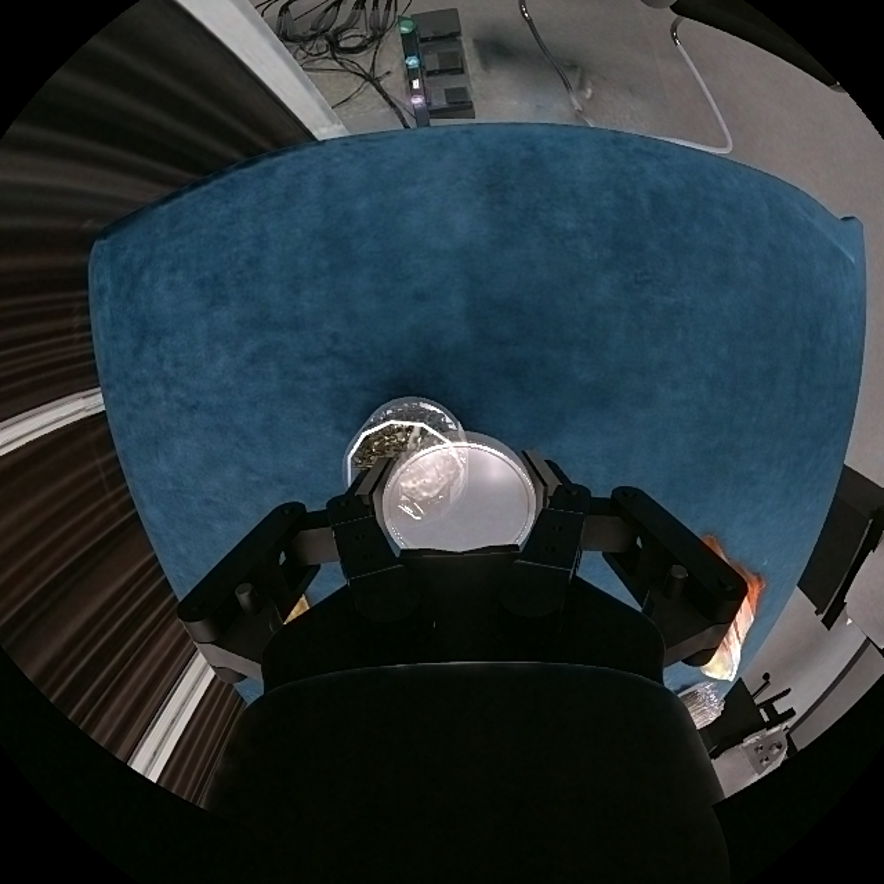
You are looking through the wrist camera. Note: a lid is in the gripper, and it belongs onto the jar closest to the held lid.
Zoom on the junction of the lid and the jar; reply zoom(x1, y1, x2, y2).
zoom(160, 250, 590, 680)
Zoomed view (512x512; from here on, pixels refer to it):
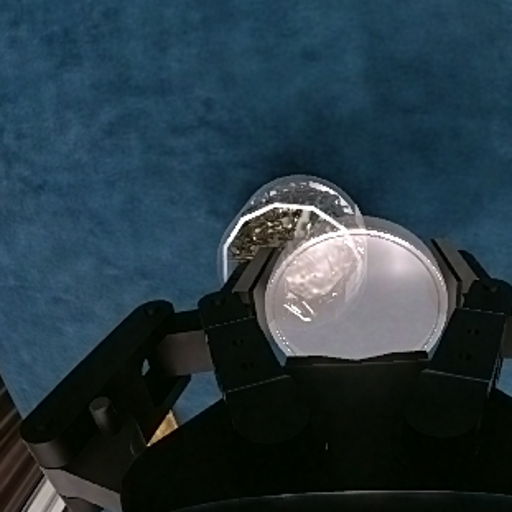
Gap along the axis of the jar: 13.5 mm
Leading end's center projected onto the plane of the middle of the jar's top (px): (356, 280)
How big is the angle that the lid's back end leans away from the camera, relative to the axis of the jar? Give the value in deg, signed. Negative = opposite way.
-0.1
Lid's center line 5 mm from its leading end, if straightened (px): (356, 306)
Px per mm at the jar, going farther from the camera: 2.5
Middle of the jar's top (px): (290, 271)
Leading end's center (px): (356, 298)
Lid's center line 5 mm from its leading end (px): (356, 306)
